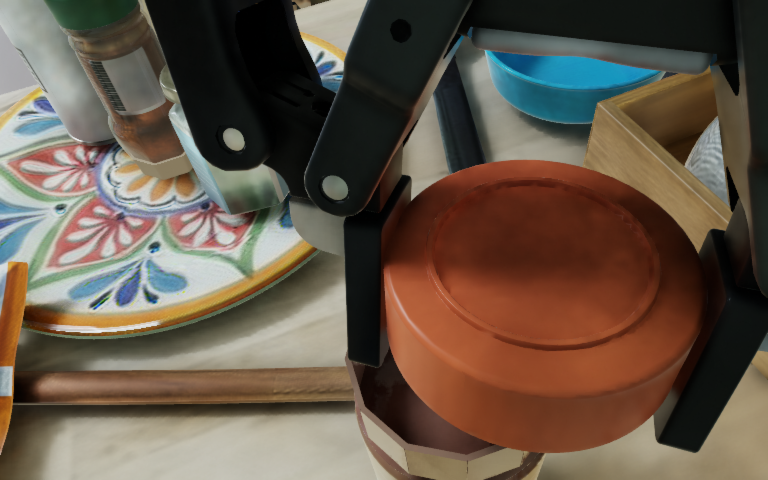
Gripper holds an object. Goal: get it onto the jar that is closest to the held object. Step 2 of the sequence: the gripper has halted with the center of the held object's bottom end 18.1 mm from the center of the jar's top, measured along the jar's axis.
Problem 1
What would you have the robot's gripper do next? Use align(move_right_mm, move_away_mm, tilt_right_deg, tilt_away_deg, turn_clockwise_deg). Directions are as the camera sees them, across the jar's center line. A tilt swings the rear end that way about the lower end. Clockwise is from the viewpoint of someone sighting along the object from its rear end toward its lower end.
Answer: align(-15.1, 0.1, -1, -4, 0)
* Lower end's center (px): (526, 317)
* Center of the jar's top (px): (453, 350)
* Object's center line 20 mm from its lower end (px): (538, 252)
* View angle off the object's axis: 36 deg
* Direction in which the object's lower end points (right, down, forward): [0.07, 0.68, 0.73]
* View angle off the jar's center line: 28 deg
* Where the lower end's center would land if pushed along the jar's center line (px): (518, 358)
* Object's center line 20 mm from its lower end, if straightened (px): (536, 258)
